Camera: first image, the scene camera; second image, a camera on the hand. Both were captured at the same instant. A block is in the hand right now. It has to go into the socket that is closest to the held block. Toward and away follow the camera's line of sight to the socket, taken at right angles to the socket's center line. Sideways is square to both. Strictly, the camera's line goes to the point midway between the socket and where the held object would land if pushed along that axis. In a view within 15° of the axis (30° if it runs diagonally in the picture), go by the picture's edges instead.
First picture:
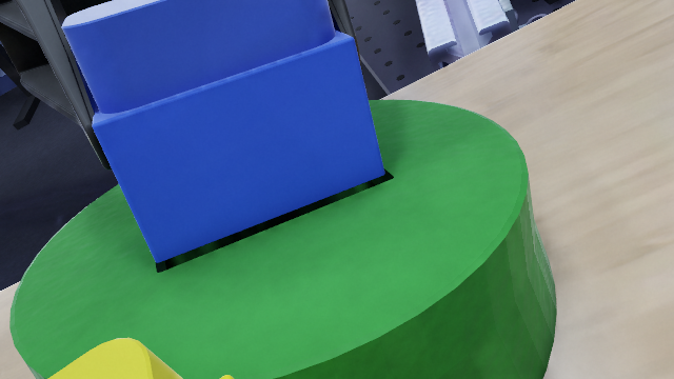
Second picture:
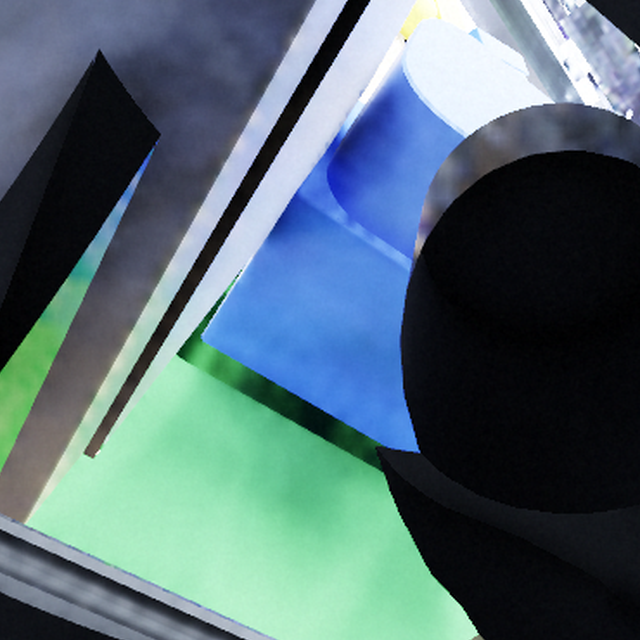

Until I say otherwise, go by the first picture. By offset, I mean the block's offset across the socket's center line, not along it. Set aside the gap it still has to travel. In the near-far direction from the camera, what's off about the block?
It's too near the camera.
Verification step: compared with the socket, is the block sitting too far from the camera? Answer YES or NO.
NO
